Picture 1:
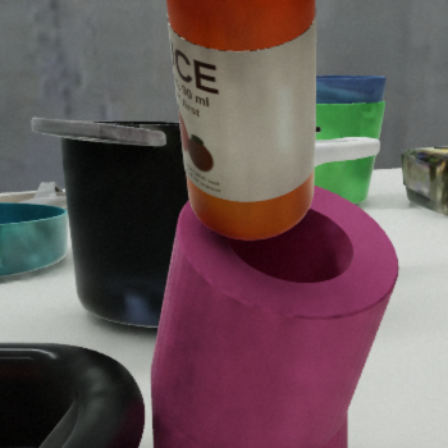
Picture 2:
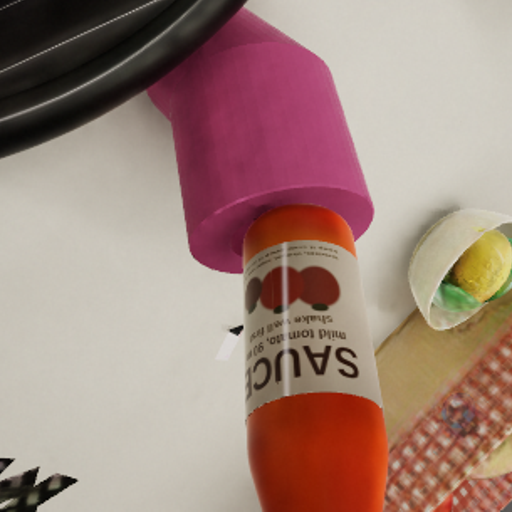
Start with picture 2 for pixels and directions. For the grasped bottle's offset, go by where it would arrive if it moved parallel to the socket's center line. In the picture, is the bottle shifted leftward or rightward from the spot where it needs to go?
It's shifted rightward.
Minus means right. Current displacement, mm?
-4.0 mm
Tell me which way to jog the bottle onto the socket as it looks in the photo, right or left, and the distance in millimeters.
Left, 4.0 millimeters
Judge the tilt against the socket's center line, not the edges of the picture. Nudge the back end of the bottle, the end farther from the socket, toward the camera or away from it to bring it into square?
Away from it
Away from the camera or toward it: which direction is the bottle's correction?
Away from the camera.
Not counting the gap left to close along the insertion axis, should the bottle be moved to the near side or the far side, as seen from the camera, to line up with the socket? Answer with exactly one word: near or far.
far
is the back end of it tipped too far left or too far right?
left
